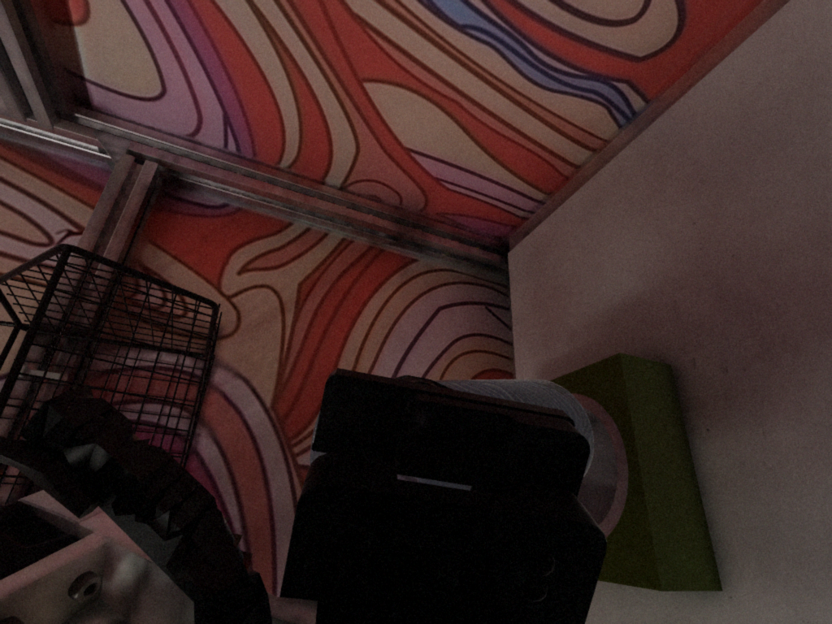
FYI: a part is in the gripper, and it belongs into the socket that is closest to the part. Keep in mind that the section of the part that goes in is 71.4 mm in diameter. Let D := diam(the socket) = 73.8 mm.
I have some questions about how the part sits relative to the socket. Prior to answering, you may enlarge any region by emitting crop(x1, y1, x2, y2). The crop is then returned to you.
crop(440, 310, 740, 610)
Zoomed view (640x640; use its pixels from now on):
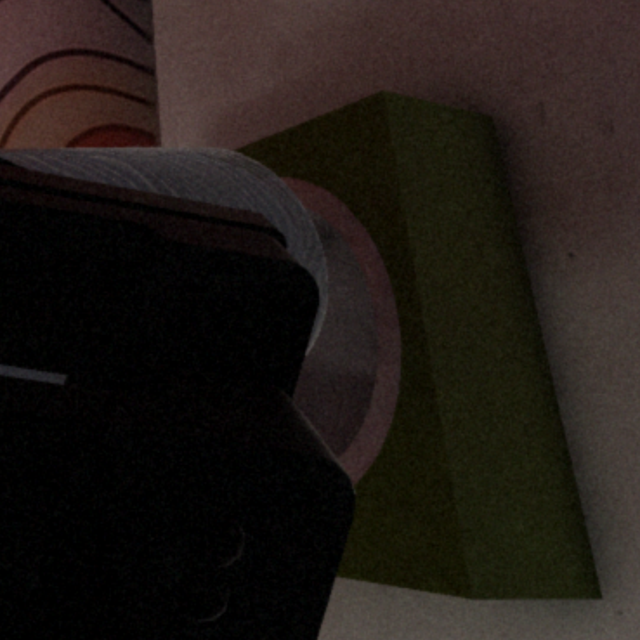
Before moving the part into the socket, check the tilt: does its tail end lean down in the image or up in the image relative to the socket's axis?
Down
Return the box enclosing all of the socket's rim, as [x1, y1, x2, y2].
[195, 201, 377, 476]
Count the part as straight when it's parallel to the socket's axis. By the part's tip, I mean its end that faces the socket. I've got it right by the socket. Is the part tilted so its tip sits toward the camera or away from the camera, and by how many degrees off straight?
Tip away from the camera, 20°
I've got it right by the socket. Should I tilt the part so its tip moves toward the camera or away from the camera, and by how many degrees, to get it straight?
Tip toward the camera, 20°
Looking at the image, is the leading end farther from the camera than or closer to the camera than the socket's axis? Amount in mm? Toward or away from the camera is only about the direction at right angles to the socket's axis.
Farther, 8 mm
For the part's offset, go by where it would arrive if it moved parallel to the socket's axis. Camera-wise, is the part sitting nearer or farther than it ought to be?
farther
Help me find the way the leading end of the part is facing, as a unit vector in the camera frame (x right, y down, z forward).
[0.74, 0.04, 0.67]
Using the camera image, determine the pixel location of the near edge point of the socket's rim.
(378, 350)
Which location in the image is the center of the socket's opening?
(275, 331)
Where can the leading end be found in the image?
(219, 262)
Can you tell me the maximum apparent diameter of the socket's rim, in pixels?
276 px
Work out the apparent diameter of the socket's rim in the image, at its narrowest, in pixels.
181 px
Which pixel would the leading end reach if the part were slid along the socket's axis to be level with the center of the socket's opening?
(258, 268)
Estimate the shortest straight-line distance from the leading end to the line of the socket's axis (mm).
19 mm
